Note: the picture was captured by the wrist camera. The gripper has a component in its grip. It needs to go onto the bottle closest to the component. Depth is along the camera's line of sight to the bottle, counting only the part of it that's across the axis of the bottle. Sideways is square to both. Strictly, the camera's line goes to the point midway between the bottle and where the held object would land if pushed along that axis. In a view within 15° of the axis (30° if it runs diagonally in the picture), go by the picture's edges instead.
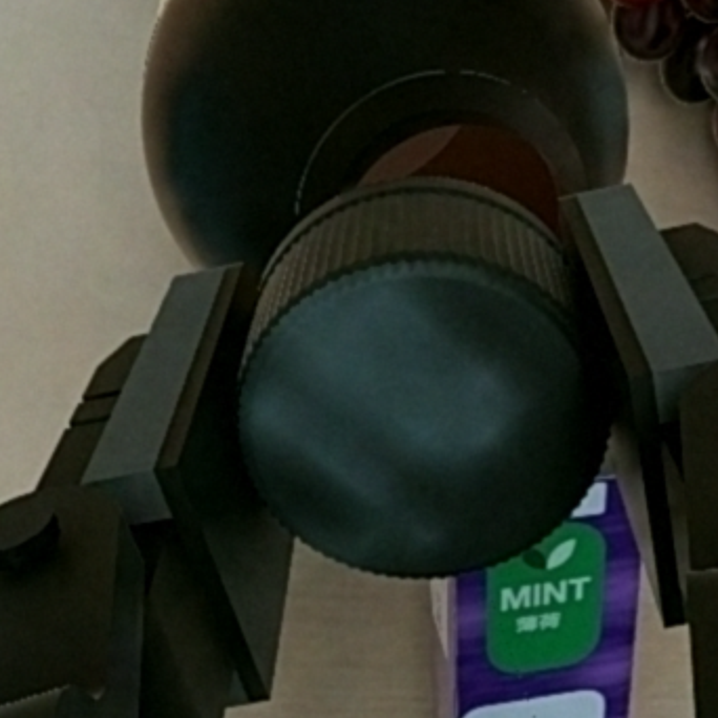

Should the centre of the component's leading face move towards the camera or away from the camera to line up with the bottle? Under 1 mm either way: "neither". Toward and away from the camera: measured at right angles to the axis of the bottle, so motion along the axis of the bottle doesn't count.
neither

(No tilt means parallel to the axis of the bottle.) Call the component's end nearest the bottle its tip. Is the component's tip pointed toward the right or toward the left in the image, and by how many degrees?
Toward the right, 10°

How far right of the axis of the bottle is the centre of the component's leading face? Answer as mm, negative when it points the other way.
-7

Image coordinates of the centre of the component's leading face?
(422, 338)

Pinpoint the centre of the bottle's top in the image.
(447, 224)

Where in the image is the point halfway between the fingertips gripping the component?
(426, 349)

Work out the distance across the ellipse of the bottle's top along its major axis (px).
298 px

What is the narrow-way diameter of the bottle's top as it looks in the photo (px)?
278 px

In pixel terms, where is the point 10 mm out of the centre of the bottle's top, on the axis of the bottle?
(467, 257)

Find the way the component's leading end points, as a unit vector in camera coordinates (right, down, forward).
[-0.05, -0.49, 0.87]

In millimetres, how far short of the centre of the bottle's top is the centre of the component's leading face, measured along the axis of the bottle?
21 mm

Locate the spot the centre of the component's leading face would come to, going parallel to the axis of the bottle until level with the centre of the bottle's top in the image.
(387, 259)
